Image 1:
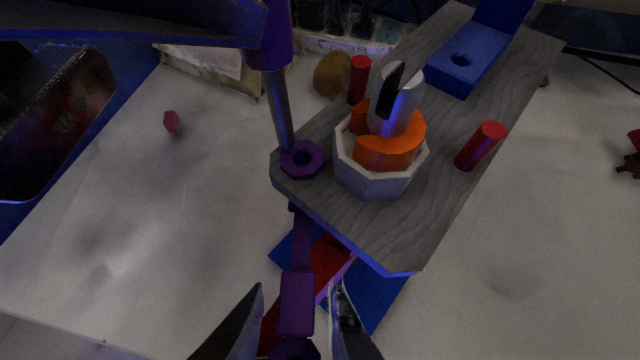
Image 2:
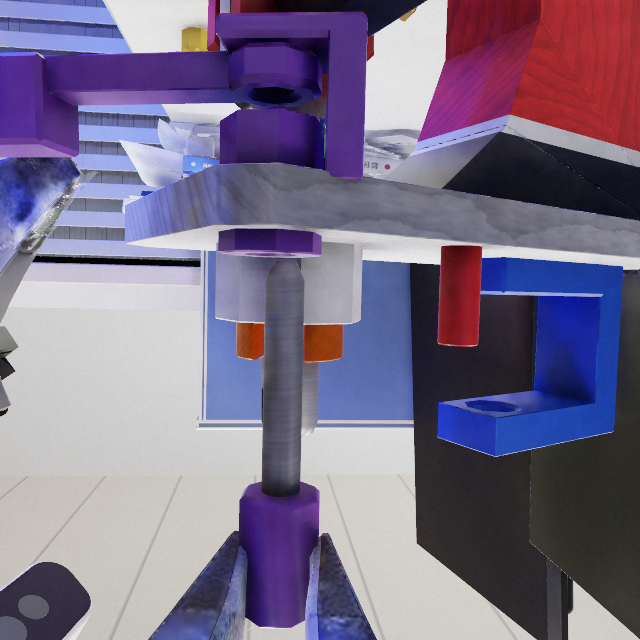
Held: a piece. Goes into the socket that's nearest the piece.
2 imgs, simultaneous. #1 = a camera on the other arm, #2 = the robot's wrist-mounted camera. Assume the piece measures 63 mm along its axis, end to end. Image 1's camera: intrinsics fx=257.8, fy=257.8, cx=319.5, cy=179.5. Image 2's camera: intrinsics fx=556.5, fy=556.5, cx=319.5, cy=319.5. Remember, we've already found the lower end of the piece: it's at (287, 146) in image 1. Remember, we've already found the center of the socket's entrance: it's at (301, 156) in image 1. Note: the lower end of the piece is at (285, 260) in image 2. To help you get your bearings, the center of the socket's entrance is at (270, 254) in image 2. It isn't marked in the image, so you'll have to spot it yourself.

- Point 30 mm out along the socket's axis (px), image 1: (296, 102)
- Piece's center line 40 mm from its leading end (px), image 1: (270, 61)
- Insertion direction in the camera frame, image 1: [0.00, 0.50, 0.87]
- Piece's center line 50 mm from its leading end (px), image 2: (279, 537)
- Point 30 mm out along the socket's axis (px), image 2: (267, 411)
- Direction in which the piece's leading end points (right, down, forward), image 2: [0.02, -1.00, -0.04]
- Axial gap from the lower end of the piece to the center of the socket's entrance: 1.2 mm
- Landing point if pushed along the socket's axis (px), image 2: (285, 253)
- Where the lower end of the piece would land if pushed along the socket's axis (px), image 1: (288, 148)
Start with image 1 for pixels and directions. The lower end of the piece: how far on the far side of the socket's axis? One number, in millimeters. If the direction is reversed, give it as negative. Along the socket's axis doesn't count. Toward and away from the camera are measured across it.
5.0
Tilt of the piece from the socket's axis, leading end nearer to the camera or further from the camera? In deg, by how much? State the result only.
Nearer, 1°
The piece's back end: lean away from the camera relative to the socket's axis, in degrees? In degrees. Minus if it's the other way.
1
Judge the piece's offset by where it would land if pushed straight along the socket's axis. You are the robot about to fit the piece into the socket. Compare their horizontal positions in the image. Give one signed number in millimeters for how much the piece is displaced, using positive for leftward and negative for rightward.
+5.2 mm
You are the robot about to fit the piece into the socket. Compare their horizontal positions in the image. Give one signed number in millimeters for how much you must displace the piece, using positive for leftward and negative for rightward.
-5.2 mm
